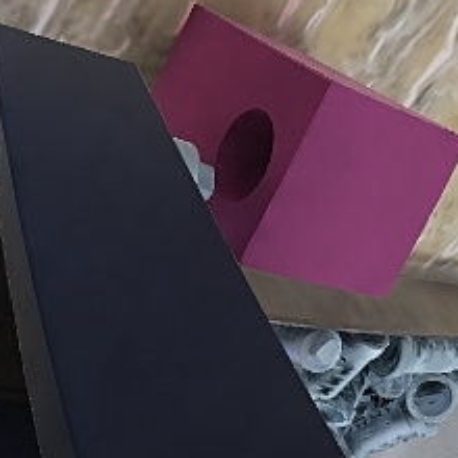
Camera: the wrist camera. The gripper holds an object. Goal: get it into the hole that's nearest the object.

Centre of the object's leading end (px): (204, 189)
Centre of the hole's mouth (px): (242, 155)
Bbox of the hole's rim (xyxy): [213, 108, 273, 202]
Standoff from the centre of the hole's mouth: 4.0 mm
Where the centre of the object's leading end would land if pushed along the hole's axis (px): (223, 195)
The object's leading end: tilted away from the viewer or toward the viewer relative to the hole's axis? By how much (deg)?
Toward, 8 degrees
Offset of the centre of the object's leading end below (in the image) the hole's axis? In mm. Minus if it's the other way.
7.8
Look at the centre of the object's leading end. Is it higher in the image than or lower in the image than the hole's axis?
Lower
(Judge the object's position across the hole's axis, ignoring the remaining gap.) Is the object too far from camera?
Yes
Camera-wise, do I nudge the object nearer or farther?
nearer
